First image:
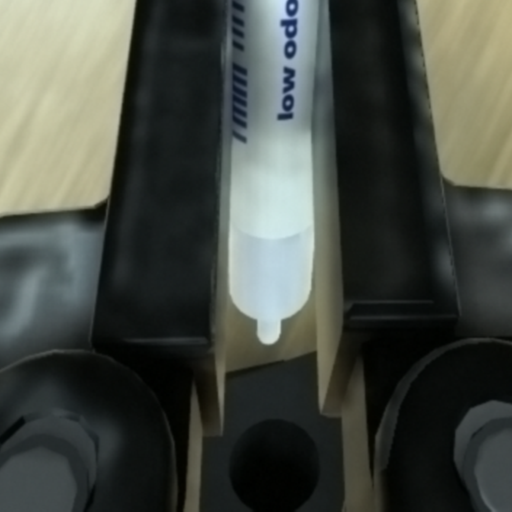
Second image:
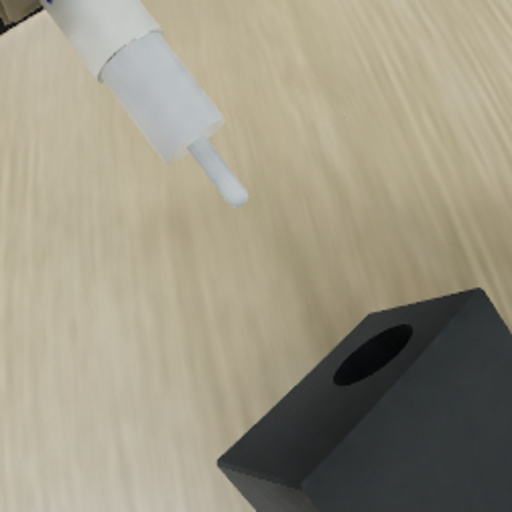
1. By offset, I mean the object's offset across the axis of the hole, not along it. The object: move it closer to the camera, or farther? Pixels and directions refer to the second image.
Closer
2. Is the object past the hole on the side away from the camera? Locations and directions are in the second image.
Yes
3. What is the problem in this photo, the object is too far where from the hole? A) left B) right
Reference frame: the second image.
A
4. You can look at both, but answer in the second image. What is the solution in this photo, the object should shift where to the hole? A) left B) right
B
